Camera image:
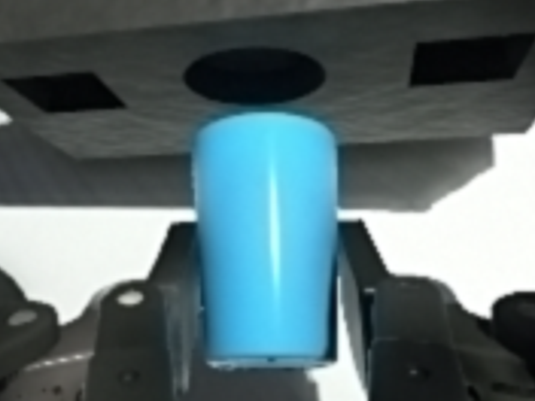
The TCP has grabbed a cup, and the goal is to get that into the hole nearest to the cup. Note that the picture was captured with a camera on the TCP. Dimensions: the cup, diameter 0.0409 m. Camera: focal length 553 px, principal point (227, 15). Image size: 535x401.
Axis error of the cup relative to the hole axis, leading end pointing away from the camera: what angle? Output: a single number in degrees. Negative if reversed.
7
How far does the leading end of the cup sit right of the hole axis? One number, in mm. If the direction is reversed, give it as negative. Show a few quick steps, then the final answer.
Leading end at (263, 145), hole at (254, 79)
Gap along the axis ≈ 17.6 mm
Pushed straight in, it lands at (261, 88)
Its miss has a component of 7.0 px right
Scale that way ≈ 3.35 px/mm
Offset = 7.0 / 3.35 = 2.1 mm
Answer: 2.1
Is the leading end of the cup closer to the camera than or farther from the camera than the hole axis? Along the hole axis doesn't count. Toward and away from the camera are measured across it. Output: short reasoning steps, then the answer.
Leading end at (263, 145), hole at (254, 79)
Gap along the axis ≈ 17.6 mm
Pushed straight in, it lands at (261, 88)
Its miss has a component of 9.0 px farther from the camera
Scale that way ≈ 1.34 px/mm
Offset = 9.0 / 1.34 = 6.7 mm
Answer: farther
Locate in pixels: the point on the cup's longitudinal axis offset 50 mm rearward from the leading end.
(270, 346)
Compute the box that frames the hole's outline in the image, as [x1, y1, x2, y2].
[183, 47, 326, 105]
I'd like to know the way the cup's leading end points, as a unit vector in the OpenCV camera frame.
[0.00, -0.79, 0.61]
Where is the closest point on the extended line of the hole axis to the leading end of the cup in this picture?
(255, 137)
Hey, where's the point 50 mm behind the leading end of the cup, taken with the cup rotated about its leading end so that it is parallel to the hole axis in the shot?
(268, 348)
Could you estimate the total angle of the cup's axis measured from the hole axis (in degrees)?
7 deg
